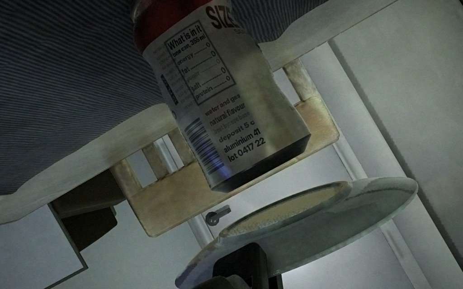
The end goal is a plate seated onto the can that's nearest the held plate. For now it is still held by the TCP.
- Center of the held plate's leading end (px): (281, 207)
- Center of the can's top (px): (263, 173)
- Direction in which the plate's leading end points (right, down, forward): [-0.39, -0.92, 0.06]
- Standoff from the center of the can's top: 21.7 mm
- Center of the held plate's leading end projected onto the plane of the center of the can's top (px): (263, 173)
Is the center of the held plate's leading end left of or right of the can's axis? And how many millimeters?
0.2 mm left
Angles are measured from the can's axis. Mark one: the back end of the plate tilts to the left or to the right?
left
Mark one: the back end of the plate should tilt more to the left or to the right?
right
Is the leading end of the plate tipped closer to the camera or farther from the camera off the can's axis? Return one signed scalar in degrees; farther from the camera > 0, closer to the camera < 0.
-2
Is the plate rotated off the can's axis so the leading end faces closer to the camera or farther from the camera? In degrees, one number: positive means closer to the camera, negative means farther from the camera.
2
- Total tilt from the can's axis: 6°
